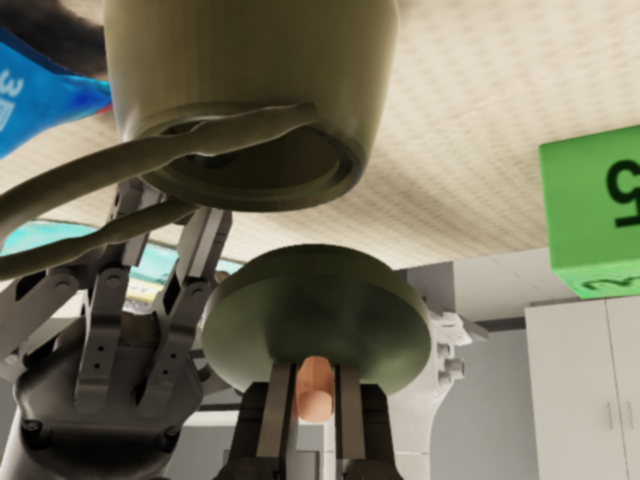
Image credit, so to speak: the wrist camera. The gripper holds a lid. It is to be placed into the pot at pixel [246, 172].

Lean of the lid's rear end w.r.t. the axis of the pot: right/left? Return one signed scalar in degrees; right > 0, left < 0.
-3

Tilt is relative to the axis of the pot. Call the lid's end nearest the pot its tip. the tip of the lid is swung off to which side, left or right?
right

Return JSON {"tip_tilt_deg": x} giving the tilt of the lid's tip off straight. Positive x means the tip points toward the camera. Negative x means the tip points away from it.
{"tip_tilt_deg": -26}

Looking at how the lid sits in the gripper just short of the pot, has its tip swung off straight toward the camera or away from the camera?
Its tip has swung 26° away from the camera.

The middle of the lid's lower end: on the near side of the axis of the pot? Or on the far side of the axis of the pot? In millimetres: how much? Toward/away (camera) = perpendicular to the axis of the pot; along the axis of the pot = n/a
far side, 1.8 mm
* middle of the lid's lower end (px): [317, 309]
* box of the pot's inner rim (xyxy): [133, 118, 354, 211]
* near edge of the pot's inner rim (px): [241, 118]
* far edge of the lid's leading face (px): [310, 362]
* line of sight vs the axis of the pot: 66°
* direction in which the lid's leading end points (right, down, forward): [0.03, -0.71, 0.71]
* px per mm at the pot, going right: 3.2
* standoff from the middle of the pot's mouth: 43.2 mm
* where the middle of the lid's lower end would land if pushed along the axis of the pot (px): [319, 178]
